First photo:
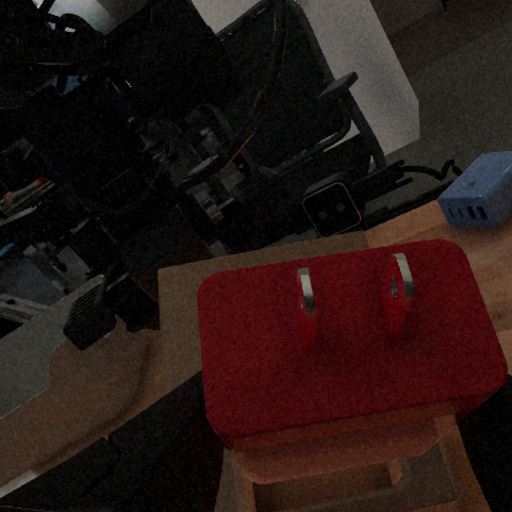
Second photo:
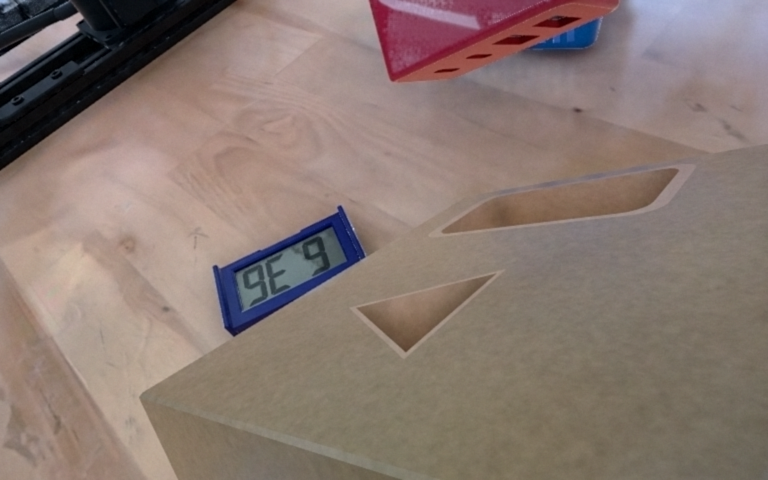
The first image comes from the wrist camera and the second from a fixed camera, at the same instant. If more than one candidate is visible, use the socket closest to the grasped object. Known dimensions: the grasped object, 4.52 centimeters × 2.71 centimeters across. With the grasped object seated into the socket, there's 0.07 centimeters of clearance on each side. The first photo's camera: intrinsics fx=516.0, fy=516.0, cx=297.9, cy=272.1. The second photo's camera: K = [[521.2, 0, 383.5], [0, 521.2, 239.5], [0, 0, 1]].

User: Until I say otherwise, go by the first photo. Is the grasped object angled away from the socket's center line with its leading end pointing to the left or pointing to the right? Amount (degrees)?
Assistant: left, 3°
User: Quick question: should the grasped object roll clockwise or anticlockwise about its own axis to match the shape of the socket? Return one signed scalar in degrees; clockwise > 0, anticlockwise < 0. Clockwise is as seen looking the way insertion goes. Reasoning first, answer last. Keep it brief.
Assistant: Across its leading end, its midline runs from (239, 429) to (418, 398)
Matched to the socket, that would run from (239, 431) to (417, 395)
So it's rolled about 1° clockwise
Final answer: -1
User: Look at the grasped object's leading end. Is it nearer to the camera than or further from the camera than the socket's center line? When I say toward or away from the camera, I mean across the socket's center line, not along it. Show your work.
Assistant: The first photo: leading end at (330, 413), socket at (317, 451)
The second photo: leading end at (497, 48), socket at (552, 202)
Let g be the gap along the axis, d the offset away from the first photo's camera, and s the offset to the right in the first photo
s ≈ 4.2 mm
In the first photo it looks 8.5 mm out along the axis: 0.28 g + 0.96 d - 0.04 s = 8.5
In the second photo it looks 34.8 mm out along the axis: 0.97 g - 0.19 d + 0.13 s = 34.8
Solving: g = 35.1 mm, d = -1.2 mm
Final answer: nearer
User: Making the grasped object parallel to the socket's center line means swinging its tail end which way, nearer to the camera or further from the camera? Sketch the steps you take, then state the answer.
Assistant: If it were straight, the grasped object would be seen about 20° from end-on
It's seen about 14° from end-on
Its tail end leans 20 - 14 = 6° nearer to the camera, so its leading end points further from the camera
Final answer: further
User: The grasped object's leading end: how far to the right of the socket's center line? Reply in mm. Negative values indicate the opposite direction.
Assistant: +4.2
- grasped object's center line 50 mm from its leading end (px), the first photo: (344, 339)
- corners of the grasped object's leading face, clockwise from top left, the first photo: (233, 376), (403, 347), (434, 453), (246, 488)
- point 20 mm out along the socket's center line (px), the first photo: (314, 430)
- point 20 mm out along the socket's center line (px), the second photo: (528, 113)
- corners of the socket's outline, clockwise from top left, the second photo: (433, 235), (492, 197), (684, 165), (646, 210)
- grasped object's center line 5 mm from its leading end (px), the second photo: (491, 25)
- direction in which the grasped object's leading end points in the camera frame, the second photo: [0.26, 0.96, 0.10]
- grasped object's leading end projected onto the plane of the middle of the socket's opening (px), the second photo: (538, 202)
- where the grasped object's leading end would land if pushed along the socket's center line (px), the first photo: (331, 454)
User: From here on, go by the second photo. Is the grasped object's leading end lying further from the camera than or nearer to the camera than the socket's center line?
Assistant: further
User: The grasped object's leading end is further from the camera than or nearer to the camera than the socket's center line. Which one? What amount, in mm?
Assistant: further, 3.3 mm
